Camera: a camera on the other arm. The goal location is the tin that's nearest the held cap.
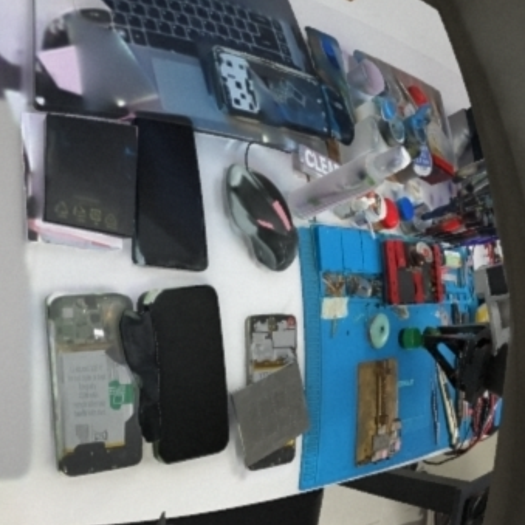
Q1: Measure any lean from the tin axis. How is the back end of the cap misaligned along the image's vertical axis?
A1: Tilted down
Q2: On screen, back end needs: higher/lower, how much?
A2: Higher, 19.2°
